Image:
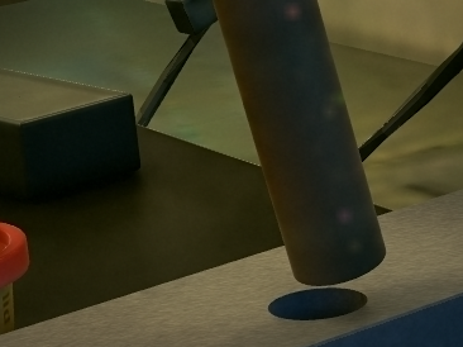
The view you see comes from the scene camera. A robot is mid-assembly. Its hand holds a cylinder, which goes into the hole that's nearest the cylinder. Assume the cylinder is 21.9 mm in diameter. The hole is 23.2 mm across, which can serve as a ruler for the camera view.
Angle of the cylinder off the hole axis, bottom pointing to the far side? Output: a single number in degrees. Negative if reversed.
+8
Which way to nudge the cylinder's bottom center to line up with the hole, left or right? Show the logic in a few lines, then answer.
Bottom at (339, 262), hole at (317, 303)
Gap along the axis ≈ 10.8 mm
Pushed straight in, it lands at (344, 307)
Its miss has a component of 25.9 px right
Scale that way ≈ 4.33 px/mm
Offset = 25.9 / 4.33 = 6.0 mm
=> left
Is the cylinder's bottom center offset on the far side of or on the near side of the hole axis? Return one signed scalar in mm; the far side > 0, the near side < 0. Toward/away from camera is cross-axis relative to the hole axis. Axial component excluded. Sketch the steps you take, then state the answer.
Bottom at (339, 262), hole at (317, 303)
Gap along the axis ≈ 10.8 mm
Pushed straight in, it lands at (344, 307)
Its miss has a component of 6.4 px to the near side
Scale that way ≈ 1.35 px/mm
Offset = 6.4 / 1.35 = 4.7 mm
=> -4.7
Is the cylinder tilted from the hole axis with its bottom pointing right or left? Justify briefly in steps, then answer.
Bottom at (339, 262)
50 mm back along its center line: (283, 64)
If it were straight, that would be at (319, 49)
The difference has a component of 37.4 px left
At about 4.52 px/mm, that's 37.4 / 4.52 = 8.3 mm
Its top leans asin(8.3 / 50) = 10° that way, so its bottom points right
=> right
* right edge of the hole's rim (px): (367, 298)
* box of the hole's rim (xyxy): [268, 287, 367, 320]
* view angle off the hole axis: 72°
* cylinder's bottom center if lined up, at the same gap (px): (313, 259)
